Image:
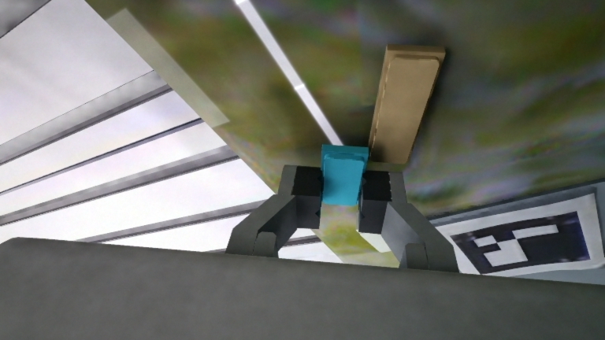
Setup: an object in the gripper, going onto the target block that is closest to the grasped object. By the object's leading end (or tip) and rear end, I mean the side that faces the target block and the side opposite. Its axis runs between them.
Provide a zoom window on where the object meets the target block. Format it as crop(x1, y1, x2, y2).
crop(210, 10, 490, 290)
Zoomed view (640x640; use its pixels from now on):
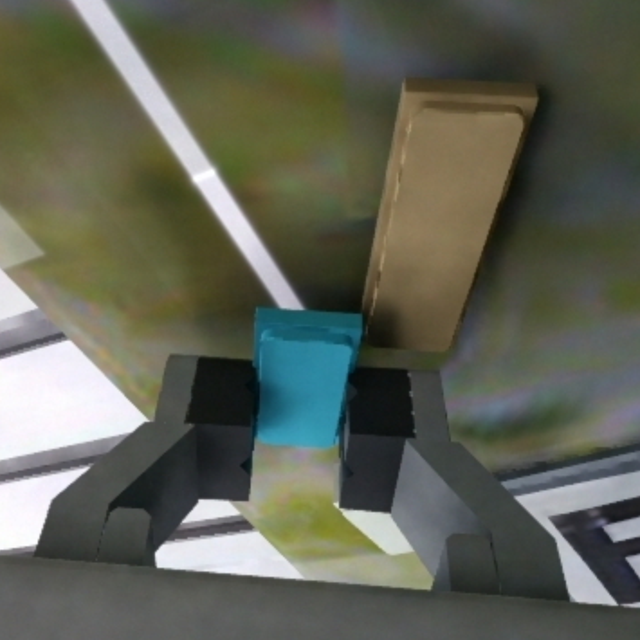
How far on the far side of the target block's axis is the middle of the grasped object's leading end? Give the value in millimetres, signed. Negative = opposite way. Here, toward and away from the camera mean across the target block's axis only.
23.4
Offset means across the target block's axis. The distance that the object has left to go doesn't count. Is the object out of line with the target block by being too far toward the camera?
No
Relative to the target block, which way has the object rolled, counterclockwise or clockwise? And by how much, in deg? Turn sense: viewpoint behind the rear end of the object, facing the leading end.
0°
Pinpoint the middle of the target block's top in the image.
[433, 250]
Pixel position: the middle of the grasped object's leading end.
[301, 373]
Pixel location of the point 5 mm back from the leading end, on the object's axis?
[300, 398]
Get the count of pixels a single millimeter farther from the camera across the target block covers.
5.2
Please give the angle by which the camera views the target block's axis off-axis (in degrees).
45°
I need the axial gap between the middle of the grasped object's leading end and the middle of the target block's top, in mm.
4.1 mm
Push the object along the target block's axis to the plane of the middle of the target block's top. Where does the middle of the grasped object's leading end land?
[302, 353]
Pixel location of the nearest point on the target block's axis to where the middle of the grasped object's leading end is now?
[434, 271]
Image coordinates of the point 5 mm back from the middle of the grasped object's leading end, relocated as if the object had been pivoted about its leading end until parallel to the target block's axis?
[300, 397]
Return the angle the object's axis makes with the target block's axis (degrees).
1°
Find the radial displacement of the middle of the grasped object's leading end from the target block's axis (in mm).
30.5 mm
